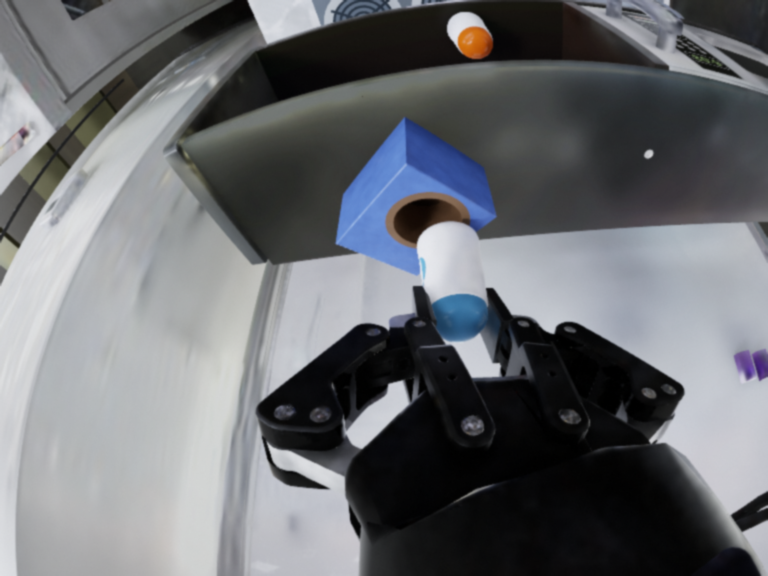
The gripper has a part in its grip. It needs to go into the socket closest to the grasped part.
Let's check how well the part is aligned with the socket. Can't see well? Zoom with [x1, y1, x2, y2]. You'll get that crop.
[260, 110, 520, 370]
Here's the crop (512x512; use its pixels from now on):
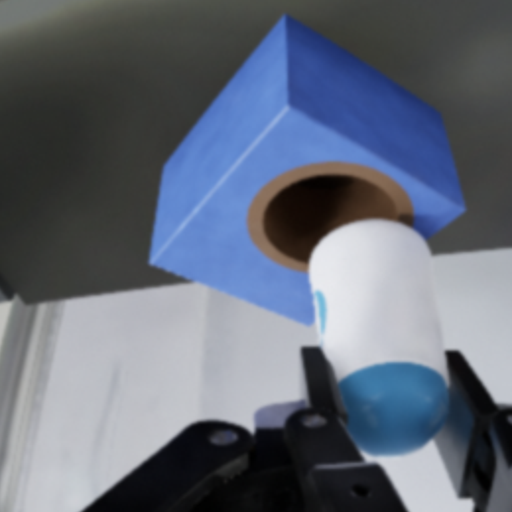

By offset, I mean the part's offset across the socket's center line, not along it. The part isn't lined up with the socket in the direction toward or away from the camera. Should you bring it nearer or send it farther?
Nearer

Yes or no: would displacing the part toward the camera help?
Yes
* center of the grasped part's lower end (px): (369, 259)

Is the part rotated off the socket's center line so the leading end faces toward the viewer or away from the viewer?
away

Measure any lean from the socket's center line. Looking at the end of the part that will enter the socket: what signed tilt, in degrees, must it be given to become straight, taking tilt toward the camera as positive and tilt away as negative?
5.7°

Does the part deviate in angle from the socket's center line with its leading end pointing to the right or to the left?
left

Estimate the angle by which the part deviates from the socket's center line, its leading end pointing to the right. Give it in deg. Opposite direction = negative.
-1.9
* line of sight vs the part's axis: 45.6°
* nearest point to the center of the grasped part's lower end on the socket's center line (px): (331, 233)
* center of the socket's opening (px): (330, 223)
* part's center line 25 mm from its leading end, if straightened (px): (376, 334)
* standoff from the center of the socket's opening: 3.6 mm
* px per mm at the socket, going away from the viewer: 2.5
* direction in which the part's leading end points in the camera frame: [0.02, -0.80, 0.61]
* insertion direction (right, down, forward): [0.03, -0.85, 0.52]
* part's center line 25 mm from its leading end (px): (379, 328)
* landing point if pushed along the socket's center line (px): (368, 249)
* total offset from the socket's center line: 15.8 mm
